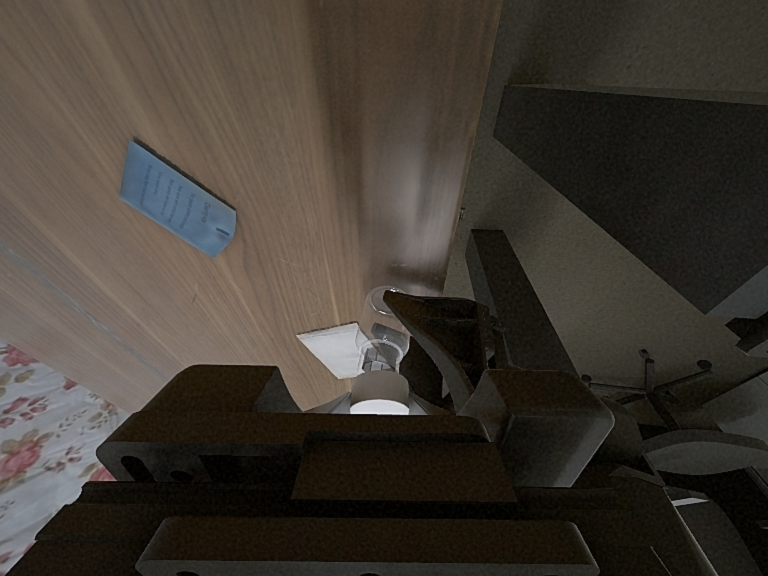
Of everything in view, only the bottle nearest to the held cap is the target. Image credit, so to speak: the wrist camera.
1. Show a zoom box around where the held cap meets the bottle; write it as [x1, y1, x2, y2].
[320, 300, 440, 420]
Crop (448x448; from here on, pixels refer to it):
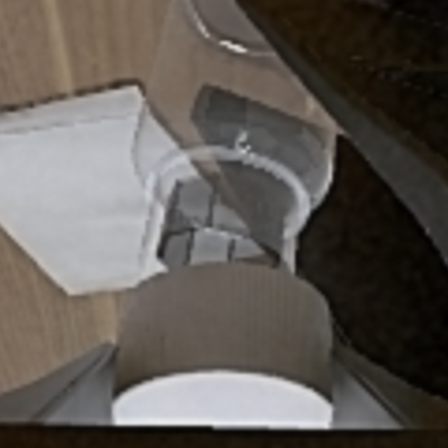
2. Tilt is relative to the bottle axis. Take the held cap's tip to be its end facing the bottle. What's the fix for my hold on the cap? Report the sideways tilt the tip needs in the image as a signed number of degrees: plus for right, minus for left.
7°
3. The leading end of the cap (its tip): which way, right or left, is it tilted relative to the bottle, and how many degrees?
Left, 7°
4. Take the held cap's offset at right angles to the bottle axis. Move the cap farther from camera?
Yes
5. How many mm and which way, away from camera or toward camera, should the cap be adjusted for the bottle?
17.6 mm away from the camera.
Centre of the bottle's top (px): (216, 260)
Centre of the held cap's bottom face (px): (224, 315)
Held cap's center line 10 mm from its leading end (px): (223, 373)
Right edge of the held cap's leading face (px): (328, 320)
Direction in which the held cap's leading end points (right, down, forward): [0.01, -0.66, 0.75]
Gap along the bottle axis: 20.4 mm
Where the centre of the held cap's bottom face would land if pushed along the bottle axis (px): (238, 215)
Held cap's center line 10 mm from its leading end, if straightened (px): (216, 372)
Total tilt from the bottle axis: 7°
